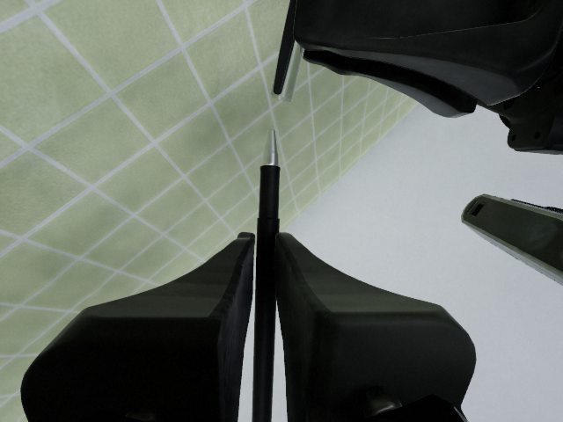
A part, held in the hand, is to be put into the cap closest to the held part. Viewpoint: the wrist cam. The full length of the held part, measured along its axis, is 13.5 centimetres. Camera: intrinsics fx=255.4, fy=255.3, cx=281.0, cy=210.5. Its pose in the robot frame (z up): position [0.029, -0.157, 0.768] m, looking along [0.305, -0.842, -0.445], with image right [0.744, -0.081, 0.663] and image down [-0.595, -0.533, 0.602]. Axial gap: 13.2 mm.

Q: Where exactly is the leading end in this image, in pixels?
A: (271, 130)

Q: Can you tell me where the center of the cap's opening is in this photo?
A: (280, 98)

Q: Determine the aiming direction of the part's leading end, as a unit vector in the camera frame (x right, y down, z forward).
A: [0.03, -1.00, 0.01]

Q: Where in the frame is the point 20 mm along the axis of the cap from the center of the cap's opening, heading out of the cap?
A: (270, 147)

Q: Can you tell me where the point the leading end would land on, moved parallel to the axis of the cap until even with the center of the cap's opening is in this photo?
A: (278, 97)

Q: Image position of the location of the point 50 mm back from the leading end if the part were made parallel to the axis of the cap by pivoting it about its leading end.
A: (247, 239)

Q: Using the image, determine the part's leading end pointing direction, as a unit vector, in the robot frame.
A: [0.62, 0.52, -0.58]

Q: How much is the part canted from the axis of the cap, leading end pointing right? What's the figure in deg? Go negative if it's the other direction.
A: -10

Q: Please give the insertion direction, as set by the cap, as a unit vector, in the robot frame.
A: [0.66, 0.69, -0.30]

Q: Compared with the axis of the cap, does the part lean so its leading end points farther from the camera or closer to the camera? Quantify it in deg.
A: Farther, 16 degrees

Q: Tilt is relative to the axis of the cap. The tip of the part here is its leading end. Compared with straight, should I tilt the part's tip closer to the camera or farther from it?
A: Closer to the camera.

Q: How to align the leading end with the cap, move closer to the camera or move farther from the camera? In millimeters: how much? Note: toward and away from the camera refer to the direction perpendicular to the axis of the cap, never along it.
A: Unclear from this view: somewhere between 3 mm closer and 8 mm farther. A closer look or another angle would help.
